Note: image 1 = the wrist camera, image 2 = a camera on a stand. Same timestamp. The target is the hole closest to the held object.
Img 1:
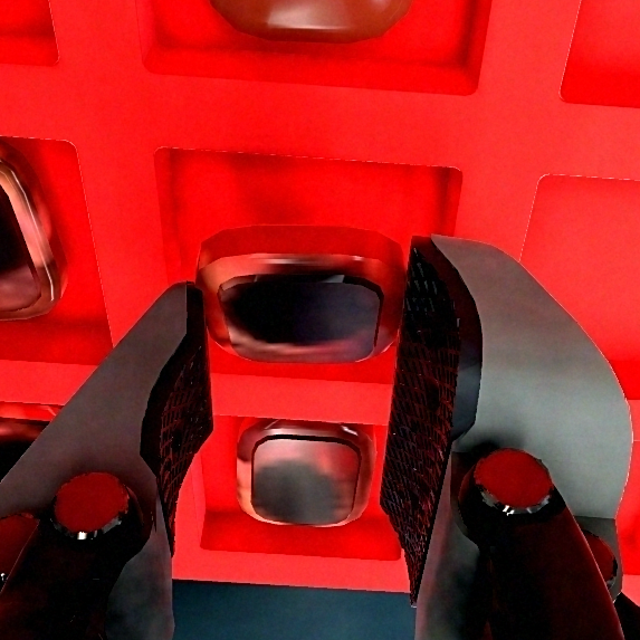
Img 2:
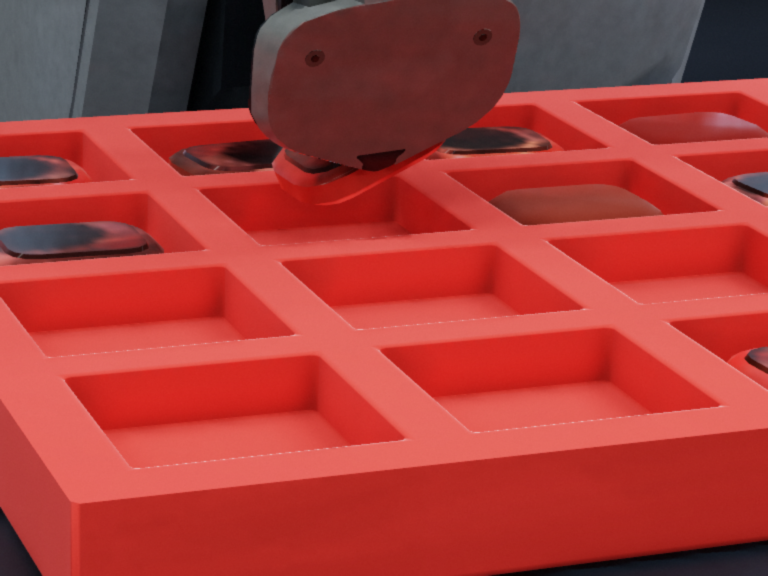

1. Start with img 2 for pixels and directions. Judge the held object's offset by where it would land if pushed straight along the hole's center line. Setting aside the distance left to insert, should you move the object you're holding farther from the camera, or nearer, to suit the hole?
Nearer
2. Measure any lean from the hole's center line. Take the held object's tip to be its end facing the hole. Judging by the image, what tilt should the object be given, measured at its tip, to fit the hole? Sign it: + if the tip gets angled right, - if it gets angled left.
-22°
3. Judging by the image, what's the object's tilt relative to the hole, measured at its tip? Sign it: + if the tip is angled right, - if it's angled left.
22°
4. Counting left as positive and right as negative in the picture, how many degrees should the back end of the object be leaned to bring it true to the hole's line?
-22°
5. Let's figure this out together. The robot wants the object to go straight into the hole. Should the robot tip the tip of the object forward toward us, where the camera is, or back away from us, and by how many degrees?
Forward toward us, 11 degrees.
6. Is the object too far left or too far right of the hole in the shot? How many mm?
Right, 8.1 mm
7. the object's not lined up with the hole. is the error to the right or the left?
to the right
